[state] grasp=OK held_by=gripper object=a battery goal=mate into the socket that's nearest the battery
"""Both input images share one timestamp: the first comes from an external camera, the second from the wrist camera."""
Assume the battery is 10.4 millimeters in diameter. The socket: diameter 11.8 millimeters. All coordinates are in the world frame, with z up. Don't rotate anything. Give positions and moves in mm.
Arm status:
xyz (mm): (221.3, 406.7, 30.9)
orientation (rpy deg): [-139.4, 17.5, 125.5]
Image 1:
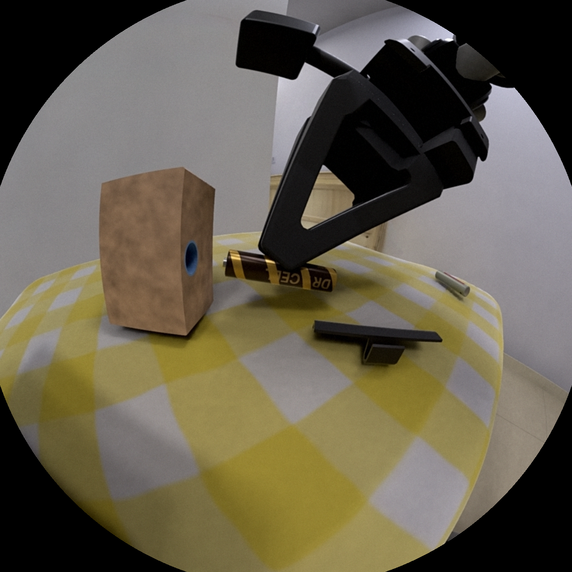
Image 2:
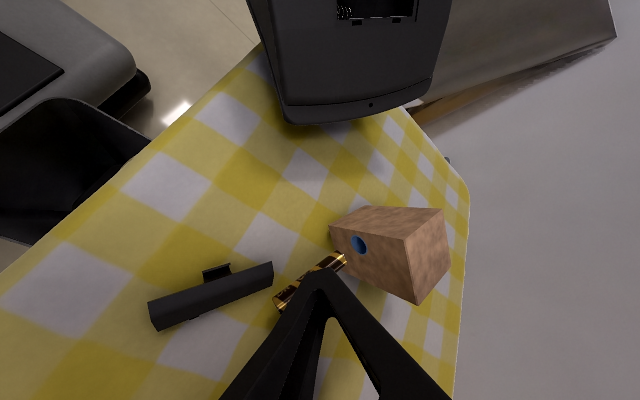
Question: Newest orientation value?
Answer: [-139.4, 17.5, 125.5]
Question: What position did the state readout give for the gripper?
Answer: (221.3, 406.7, 30.9)
